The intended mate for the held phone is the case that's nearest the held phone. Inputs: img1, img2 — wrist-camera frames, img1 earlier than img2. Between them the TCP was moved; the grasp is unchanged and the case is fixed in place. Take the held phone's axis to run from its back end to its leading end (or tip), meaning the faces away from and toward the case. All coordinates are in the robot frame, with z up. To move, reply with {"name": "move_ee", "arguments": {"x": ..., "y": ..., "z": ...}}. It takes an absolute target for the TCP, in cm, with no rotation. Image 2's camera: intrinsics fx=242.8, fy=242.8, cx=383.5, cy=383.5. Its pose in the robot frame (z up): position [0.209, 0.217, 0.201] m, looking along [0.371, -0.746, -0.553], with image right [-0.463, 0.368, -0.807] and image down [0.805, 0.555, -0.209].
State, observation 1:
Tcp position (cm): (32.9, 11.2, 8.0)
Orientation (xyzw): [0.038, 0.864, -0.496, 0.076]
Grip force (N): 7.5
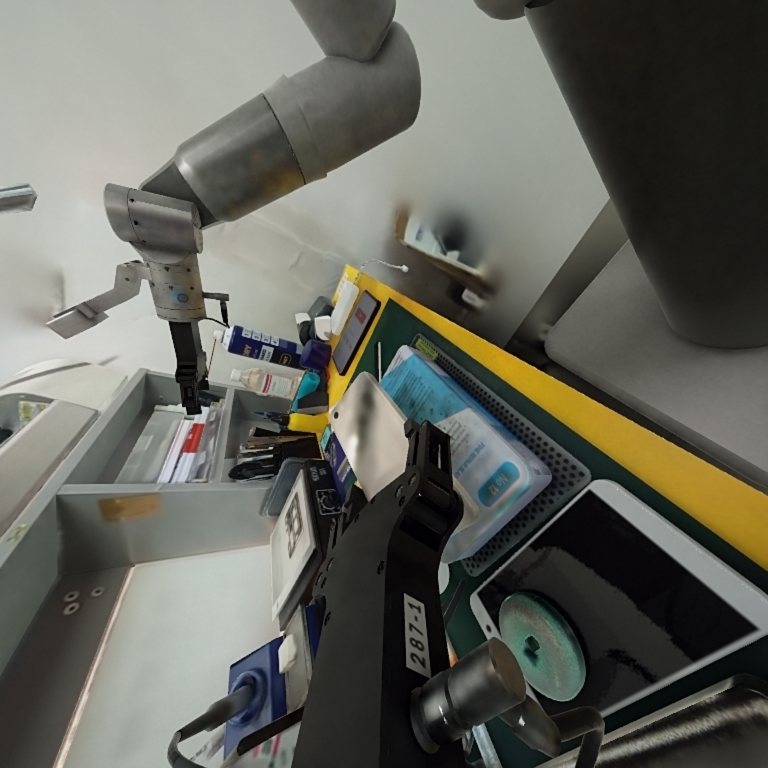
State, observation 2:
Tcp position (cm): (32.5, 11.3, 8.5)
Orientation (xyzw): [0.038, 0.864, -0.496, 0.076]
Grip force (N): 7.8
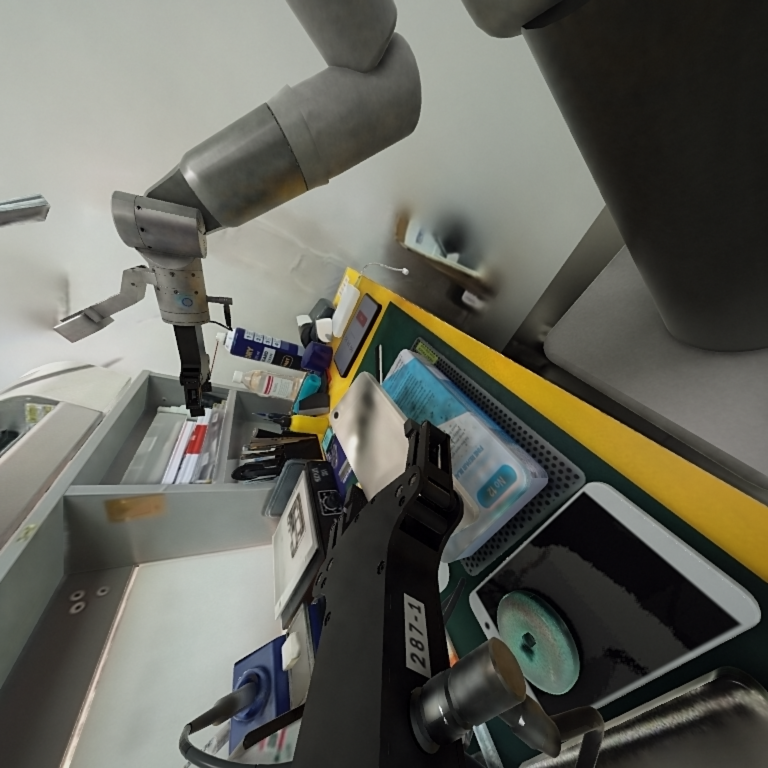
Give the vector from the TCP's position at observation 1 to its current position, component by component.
(-0.4, 0.1, 0.5)

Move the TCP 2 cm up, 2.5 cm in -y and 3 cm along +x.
{"name": "move_ee", "arguments": {"x": 35.5, "y": 8.8, "z": 10.5}}
